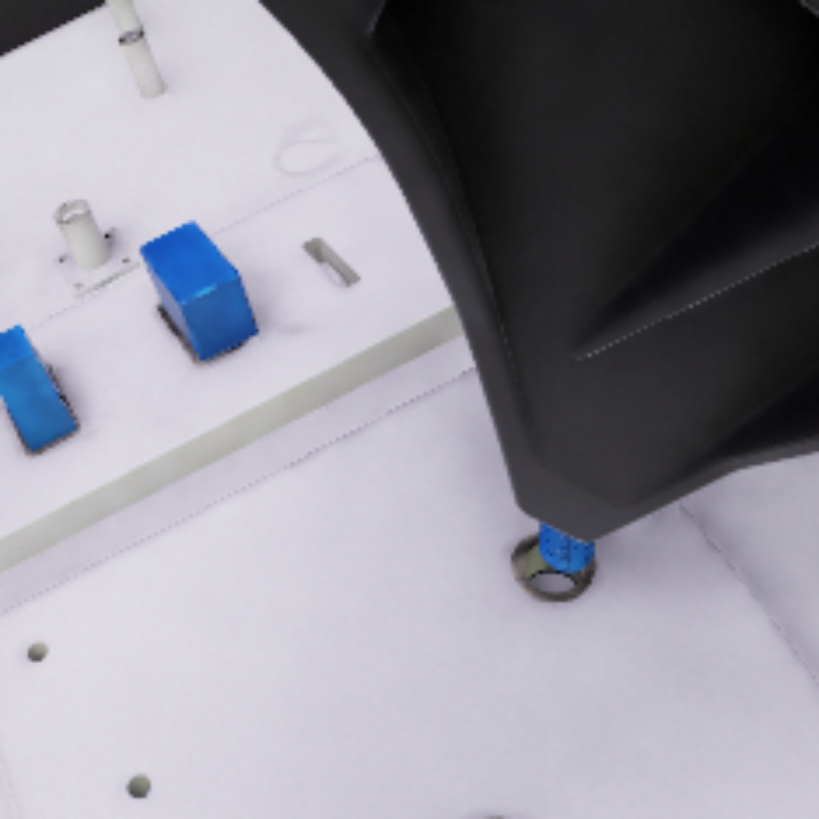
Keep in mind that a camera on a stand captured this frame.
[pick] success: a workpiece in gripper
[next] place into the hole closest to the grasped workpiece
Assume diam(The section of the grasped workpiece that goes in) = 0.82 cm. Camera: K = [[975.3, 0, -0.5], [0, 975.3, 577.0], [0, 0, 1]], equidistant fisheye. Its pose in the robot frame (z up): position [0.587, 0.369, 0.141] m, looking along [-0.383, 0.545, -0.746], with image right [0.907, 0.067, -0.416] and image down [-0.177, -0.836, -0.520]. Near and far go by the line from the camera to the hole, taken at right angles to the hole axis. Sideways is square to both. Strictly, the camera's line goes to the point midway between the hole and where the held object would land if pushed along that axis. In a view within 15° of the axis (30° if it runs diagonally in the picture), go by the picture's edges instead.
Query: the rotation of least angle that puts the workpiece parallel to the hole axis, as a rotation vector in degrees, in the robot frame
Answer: [1, 1, 0]
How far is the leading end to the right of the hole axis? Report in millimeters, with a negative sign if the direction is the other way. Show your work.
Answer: Leading end at (566, 549), hole at (553, 565)
Gap along the axis ≈ 3.6 mm
Pushed straight in, it lands at (565, 562)
Its miss has a component of 11.0 px to the right
Scale that way ≈ 6.58 px/mm
Offset = 11.0 / 6.58 = 1.7 mm
So: 1.7
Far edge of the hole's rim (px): (556, 538)
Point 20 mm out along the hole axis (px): (559, 482)
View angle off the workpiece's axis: 33°
